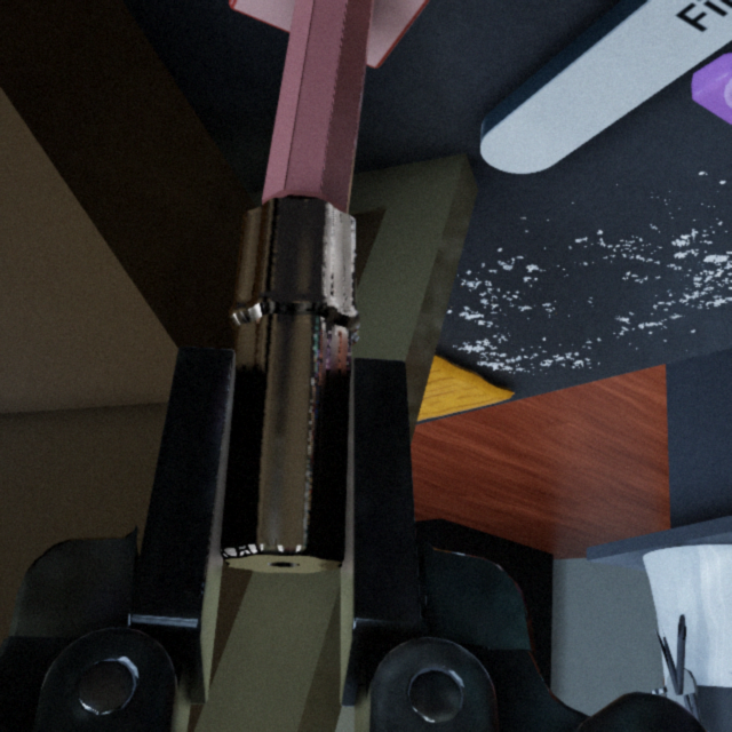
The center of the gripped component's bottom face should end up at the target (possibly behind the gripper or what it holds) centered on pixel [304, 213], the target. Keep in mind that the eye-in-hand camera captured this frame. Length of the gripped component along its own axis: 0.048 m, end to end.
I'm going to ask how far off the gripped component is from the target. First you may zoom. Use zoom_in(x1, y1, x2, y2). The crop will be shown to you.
zoom_in(40, 100, 490, 550)
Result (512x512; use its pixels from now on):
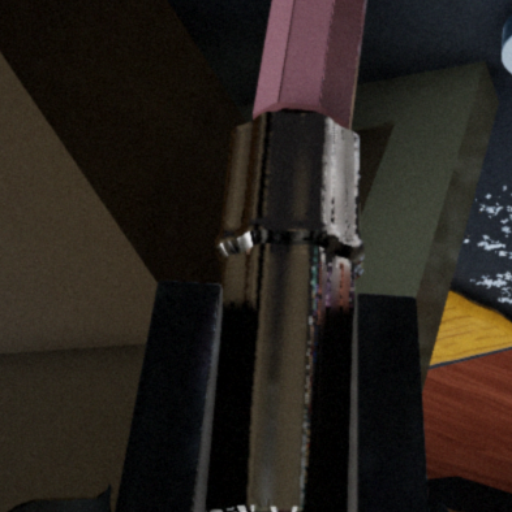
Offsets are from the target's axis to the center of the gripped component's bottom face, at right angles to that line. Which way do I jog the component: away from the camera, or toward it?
away
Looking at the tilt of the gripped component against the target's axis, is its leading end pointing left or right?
Left
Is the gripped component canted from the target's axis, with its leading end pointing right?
No
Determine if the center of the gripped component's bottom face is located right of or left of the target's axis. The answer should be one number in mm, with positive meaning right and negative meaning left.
-0.5
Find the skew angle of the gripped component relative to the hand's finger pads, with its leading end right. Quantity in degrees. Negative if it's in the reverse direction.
-1
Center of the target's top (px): [301, 130]
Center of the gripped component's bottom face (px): [295, 146]
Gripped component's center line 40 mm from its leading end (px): [281, 458]
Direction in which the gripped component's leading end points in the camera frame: [0.01, -0.93, 0.37]
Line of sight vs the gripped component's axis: 60 degrees
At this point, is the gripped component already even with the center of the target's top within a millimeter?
No
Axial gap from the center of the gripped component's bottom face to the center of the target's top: 4.8 mm
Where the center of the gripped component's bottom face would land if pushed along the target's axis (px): [300, 114]
